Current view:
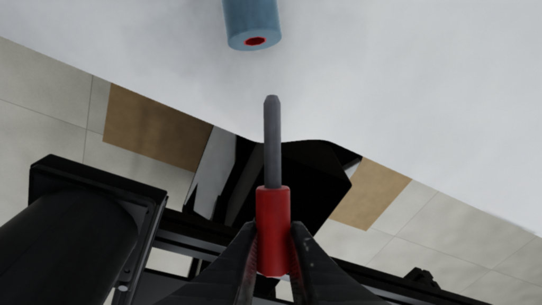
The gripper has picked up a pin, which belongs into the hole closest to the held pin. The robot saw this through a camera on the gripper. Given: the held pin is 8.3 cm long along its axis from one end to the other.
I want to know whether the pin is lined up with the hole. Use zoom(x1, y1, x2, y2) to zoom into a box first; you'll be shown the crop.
zoom(150, 20, 340, 210)
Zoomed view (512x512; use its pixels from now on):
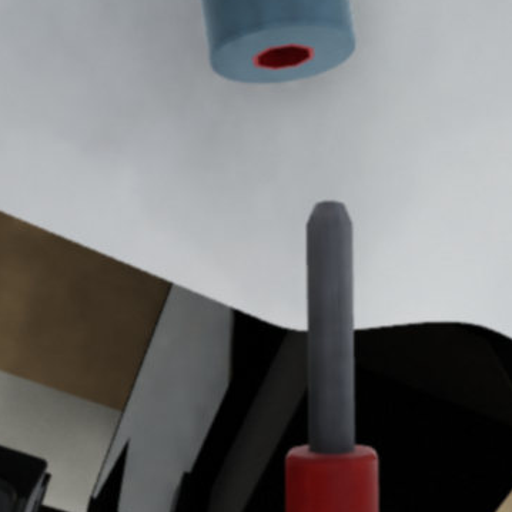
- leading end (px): (329, 203)
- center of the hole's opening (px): (283, 57)
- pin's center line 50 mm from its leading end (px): (332, 487)
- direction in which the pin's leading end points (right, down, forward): [-0.01, -1.00, -0.03]
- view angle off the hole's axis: 70°
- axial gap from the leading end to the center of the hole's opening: 25.4 mm
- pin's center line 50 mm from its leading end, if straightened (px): (368, 479)
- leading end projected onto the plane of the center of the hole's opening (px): (308, 53)

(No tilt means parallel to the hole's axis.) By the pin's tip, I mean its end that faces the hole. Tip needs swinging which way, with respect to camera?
Toward the camera.

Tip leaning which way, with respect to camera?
Away from the camera.

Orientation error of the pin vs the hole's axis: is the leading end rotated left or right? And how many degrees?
right, 8°

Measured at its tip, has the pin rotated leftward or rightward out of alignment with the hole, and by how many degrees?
Rightward, 8°

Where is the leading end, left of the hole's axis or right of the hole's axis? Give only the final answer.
right

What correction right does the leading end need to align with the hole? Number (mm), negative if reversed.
-4.3
